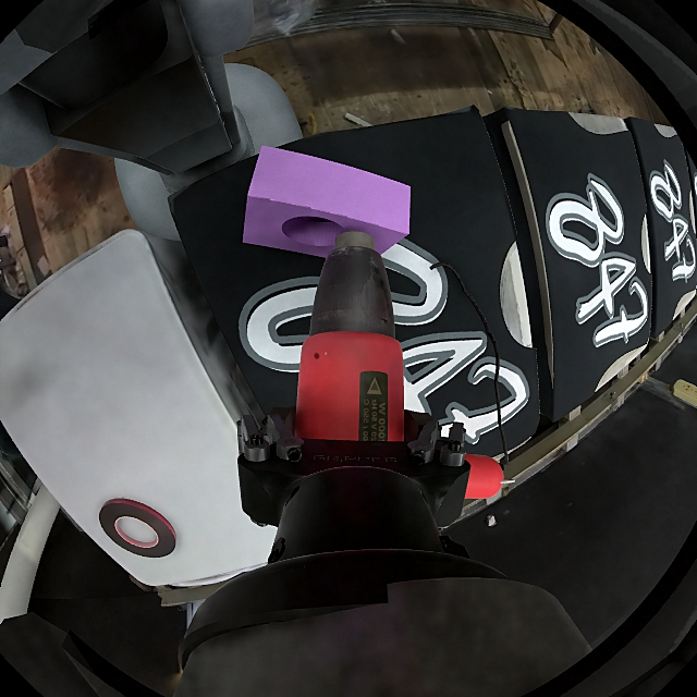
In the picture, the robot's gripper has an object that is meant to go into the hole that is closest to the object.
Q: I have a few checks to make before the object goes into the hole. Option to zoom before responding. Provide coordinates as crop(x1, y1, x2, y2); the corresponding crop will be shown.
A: crop(240, 150, 510, 420)
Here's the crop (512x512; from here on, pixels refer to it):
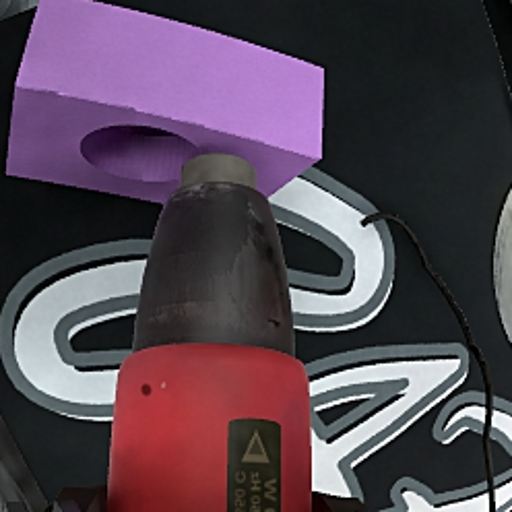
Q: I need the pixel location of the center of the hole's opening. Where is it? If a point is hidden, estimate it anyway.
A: (141,155)
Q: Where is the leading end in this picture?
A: (218,172)
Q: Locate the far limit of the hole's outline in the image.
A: (141,180)
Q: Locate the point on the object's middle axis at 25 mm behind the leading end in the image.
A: (217,226)
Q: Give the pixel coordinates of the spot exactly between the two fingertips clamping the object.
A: (208,488)
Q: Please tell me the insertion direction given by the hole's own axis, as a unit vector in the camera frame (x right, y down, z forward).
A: [0.10, -0.99, 0.11]
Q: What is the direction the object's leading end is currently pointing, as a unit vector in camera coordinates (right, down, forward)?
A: [0.03, -0.98, 0.19]
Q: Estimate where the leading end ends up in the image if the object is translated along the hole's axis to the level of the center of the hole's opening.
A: (219,160)
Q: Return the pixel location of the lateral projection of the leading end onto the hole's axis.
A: (139,166)
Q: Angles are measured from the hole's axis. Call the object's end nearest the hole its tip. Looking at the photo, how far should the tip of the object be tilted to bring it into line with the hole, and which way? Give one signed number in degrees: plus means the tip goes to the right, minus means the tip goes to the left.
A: 3°
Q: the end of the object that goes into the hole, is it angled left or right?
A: left
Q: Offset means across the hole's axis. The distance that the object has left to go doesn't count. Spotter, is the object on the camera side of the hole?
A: Yes
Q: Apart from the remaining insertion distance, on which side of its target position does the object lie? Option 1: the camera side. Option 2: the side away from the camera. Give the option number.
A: 1
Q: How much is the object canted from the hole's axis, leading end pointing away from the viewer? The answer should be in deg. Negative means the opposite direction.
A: 5
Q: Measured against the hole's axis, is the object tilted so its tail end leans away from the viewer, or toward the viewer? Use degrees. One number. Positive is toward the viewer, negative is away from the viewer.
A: 5
